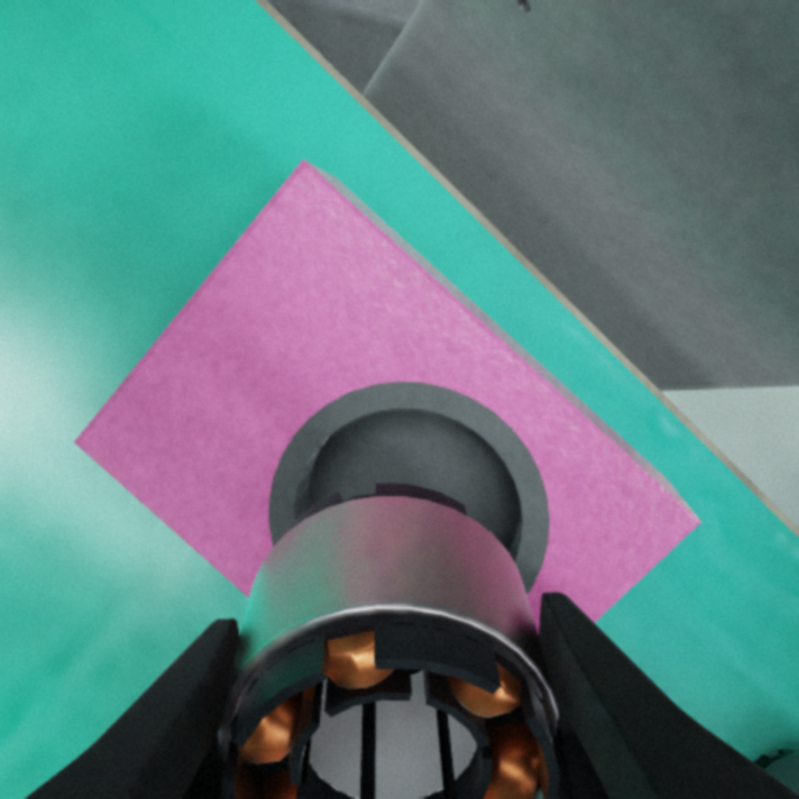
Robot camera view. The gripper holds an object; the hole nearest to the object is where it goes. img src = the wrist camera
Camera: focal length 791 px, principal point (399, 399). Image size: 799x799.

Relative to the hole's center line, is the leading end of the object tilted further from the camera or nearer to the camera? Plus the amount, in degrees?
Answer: nearer, 10°

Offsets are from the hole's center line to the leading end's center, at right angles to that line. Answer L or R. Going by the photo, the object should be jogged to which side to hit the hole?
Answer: L

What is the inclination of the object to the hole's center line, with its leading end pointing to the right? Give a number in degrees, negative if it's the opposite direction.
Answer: -11

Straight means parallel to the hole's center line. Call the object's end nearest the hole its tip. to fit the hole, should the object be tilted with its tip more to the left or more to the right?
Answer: right
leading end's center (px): (387, 589)
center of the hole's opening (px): (406, 521)
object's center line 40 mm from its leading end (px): (391, 786)
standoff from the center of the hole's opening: 35 mm
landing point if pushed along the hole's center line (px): (409, 523)
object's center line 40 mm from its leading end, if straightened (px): (343, 724)
